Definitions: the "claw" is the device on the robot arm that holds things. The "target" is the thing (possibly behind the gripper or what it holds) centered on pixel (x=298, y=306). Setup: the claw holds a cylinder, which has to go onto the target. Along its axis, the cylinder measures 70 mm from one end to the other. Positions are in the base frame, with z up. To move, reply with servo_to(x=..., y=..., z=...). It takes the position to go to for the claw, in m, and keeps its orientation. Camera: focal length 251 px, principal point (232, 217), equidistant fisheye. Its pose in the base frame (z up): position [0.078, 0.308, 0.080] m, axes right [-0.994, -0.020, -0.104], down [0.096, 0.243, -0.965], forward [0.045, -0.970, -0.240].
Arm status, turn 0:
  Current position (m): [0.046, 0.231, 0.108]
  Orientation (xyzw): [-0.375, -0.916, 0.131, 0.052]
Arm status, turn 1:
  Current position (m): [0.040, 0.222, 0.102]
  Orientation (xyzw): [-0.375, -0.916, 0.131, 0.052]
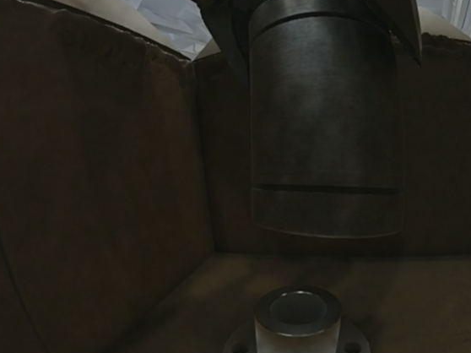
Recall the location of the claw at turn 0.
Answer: [0.046, 0.231, 0.108]

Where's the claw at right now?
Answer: [0.040, 0.222, 0.102]

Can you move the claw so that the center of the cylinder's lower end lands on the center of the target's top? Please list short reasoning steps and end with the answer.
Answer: Now at [0.040, 0.222, 0.102]
Move by [0.013, 0.012, -0.024]
x: 0.040 + 0.013 = 0.053
y: 0.222 + 0.012 = 0.234
z: 0.102 - 0.024 = 0.078
So: servo_to(x=0.053, y=0.234, z=0.078)

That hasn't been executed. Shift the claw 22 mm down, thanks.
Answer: servo_to(x=0.040, y=0.222, z=0.080)
